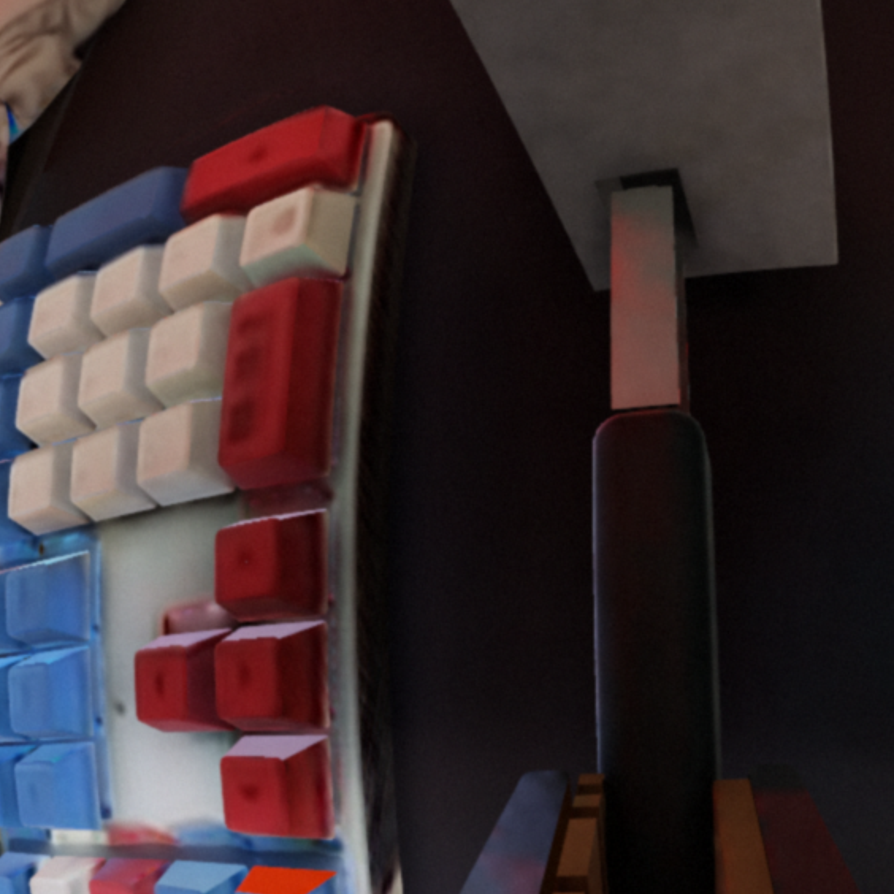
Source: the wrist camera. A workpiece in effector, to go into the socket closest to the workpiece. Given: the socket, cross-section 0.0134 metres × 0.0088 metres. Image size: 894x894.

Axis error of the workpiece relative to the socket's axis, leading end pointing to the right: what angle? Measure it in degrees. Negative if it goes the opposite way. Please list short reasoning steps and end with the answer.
Leading end at (649, 215)
50 mm back along its center line: (660, 674)
If it were straight, that would be at (649, 662)
The difference has a component of 12.0 px to the right
At about 11.73 px/mm, that's 12.0 / 11.73 = 1.0 mm
Its tail end leans asin(1.0 / 50) = 1° that way, so its leading end points to the left
Final answer: -1
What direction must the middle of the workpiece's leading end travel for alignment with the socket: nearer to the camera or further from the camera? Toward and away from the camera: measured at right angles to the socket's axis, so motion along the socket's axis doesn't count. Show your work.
Leading end at (649, 215), socket at (649, 215)
Gap along the axis ≈ 2.3 mm
Pushed straight in, it lands at (649, 201)
Its miss has a component of 13.6 px nearer to the camera
Scale that way ≈ 6.16 px/mm
Offset = 13.6 / 6.16 = 2.2 mm
Final answer: Further
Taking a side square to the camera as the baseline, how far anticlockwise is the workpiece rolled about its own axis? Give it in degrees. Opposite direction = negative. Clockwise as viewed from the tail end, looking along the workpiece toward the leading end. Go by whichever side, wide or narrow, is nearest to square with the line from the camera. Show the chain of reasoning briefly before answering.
Across its leading end, its midline runs from (620, 218) to (677, 212)
Square to the camera, that would run from (620, 216) to (677, 215)
So it's rolled about 8° anticlockwise
Final answer: 8
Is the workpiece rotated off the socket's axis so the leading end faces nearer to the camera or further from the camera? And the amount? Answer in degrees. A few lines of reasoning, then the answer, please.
Leading end at (649, 215)
50 mm back along its center line: (660, 674)
If it were straight, that would be at (649, 662)
The difference has a component of 15.2 px further from the camera
At about 2.75 px/mm, that's 15.2 / 2.75 = 5.5 mm
Its tail end leans asin(5.5 / 50) = 6° that way, so its leading end points nearer to the camera
Final answer: Nearer, 6°
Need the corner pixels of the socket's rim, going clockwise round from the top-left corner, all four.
(593, 181), (677, 167), (699, 248), (624, 258)
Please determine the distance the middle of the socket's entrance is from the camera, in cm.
9.5 cm
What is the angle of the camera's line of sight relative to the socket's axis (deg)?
44°
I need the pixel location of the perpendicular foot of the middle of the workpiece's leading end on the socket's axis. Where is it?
(648, 229)
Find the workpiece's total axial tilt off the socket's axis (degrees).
6°
